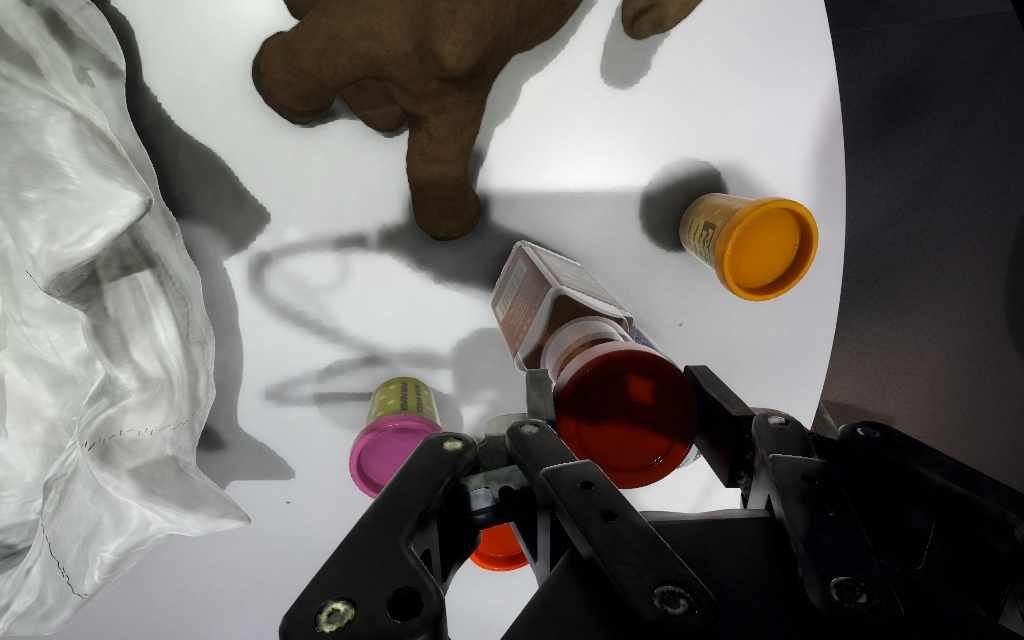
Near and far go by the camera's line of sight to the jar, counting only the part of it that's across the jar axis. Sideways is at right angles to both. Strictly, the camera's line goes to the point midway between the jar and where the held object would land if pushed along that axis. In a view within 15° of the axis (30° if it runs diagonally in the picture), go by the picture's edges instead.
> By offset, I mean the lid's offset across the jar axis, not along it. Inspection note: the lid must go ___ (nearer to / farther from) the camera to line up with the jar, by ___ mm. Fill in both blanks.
Farther from, 6.7 mm
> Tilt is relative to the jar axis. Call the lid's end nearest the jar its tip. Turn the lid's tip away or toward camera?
toward
